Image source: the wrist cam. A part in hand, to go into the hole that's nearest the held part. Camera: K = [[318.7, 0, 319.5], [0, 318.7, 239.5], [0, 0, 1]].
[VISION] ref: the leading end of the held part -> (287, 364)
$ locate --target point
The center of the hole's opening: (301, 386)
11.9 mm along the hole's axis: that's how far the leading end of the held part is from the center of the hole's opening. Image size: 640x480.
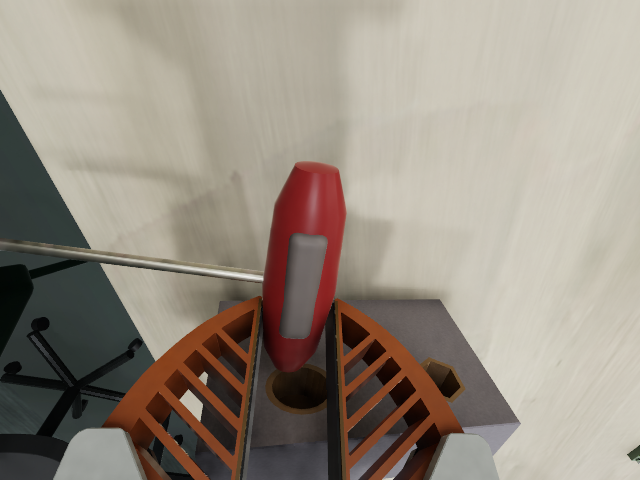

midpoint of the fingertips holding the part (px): (293, 323)
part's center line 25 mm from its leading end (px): (294, 321)
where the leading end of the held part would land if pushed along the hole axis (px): (285, 381)
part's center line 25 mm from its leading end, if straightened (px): (292, 321)
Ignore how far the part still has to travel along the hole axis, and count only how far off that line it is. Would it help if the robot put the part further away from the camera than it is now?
No
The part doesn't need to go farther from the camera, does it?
No, it doesn't.
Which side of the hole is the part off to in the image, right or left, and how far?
Left, 6.9 mm
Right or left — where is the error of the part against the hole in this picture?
Left
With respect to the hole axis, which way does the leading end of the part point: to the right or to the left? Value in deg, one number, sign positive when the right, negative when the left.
-1.1
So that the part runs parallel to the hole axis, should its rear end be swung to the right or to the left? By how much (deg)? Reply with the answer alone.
1.1° left
